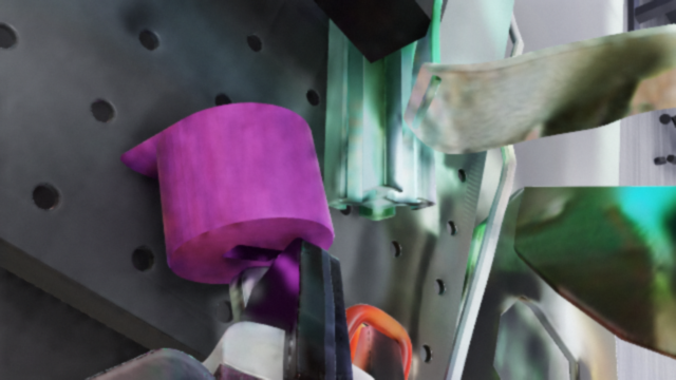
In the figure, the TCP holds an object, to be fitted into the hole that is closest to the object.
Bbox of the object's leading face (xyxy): [228, 264, 279, 272]
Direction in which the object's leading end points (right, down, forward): [-0.20, -0.92, 0.33]
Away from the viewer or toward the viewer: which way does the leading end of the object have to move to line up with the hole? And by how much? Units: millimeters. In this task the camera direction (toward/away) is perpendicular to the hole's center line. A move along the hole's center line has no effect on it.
Toward, 6 mm
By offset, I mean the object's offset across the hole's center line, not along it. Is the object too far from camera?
Yes
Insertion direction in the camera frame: [-0.21, -0.88, 0.43]
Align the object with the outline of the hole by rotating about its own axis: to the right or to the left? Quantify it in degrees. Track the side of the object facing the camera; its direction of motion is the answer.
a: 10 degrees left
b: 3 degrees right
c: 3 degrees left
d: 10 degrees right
d
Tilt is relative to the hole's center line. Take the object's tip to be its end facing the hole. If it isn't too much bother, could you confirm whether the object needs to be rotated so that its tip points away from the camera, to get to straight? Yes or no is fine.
Yes
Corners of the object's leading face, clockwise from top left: x=228, y=272, x=240, y=265, x=279, y=264, x=267, y=271
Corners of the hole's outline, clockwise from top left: x=220, y=256, x=238, y=244, x=285, y=251, x=267, y=262
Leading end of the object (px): x=254, y=268
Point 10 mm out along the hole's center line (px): x=260, y=298
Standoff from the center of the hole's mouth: 1 mm
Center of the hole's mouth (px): x=253, y=253
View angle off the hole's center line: 69 degrees
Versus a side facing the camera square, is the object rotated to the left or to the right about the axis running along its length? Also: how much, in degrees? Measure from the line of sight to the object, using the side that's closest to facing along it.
Right, 31 degrees
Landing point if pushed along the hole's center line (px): x=253, y=263
